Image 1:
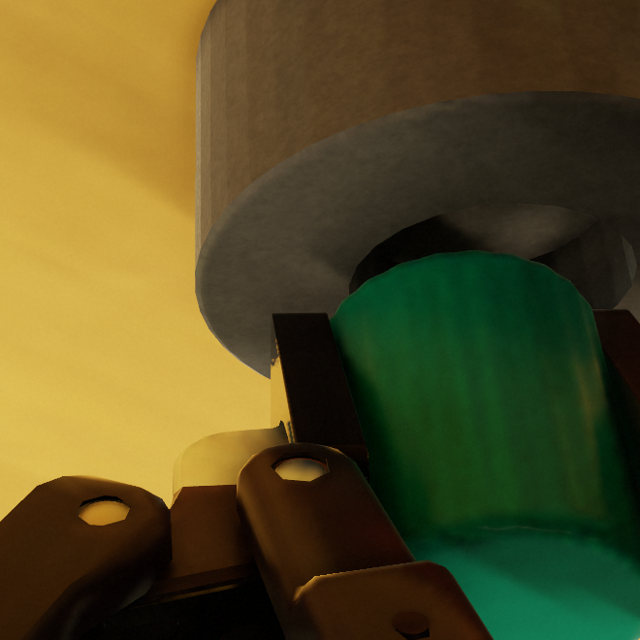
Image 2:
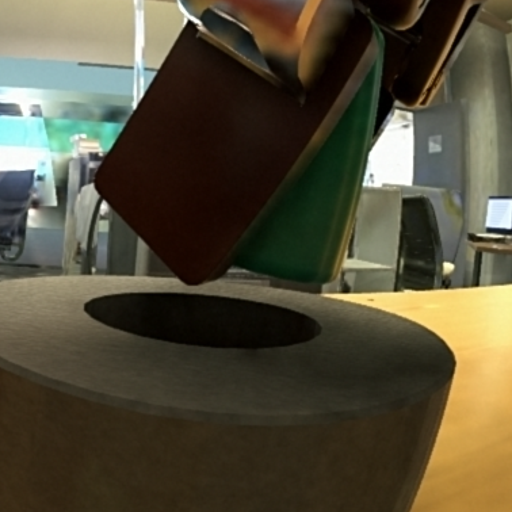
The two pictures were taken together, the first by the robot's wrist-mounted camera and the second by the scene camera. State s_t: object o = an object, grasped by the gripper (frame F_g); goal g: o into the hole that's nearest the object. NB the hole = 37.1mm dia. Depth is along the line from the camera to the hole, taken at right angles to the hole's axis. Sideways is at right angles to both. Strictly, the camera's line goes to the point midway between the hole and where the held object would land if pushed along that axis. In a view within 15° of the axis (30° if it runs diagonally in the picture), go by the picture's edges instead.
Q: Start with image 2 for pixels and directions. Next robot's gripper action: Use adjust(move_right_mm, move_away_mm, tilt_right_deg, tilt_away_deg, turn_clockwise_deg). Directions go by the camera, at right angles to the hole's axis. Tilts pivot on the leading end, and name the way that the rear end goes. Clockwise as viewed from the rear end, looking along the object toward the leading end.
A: adjust(-4.2, -4.9, -12, 4, 0)
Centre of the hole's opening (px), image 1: [490, 285]
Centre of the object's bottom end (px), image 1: [455, 343]
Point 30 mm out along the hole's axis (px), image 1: [523, 503]
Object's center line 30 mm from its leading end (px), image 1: [492, 549]
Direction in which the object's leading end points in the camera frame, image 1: [-0.01, -0.65, 0.76]
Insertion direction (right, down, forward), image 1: [-0.02, -0.80, 0.60]
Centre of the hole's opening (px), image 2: [203, 314]
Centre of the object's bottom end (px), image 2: [236, 250]
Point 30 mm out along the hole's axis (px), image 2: [216, 116]
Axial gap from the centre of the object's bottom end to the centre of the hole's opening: 9.7 mm
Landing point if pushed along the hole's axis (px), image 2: [229, 310]
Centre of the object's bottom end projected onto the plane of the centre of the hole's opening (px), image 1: [446, 277]

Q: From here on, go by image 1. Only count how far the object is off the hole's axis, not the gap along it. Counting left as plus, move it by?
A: -5.5 mm

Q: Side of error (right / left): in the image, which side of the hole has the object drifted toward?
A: Left

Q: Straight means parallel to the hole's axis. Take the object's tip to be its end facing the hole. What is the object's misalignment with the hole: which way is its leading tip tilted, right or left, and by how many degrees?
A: Left, 2.4 degrees

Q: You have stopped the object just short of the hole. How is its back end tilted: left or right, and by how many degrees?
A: Right, 2.4°

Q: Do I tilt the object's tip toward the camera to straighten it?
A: Yes.

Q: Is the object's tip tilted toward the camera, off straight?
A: No.
